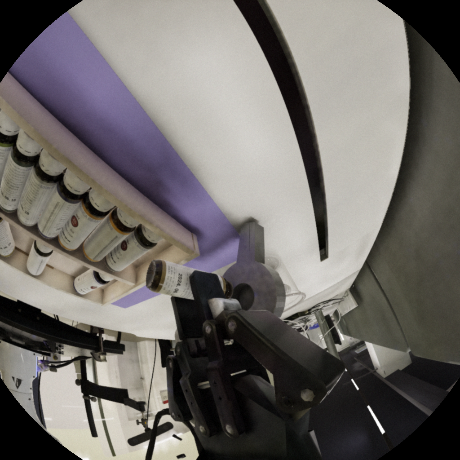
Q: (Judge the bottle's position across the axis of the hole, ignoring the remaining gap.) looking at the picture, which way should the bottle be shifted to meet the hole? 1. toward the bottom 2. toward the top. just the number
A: 1
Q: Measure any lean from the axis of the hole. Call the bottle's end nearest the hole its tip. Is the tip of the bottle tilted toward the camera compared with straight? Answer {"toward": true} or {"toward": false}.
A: {"toward": true}
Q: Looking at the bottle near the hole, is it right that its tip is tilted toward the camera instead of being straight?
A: Yes
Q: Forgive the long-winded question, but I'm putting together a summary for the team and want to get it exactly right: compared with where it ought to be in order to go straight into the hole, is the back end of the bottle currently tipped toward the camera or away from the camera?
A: Away
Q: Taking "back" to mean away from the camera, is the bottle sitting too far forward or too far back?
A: too far back
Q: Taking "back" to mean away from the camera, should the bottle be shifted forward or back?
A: forward
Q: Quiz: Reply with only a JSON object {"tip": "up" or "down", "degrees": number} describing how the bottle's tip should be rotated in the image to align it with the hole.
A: {"tip": "up", "degrees": 2}
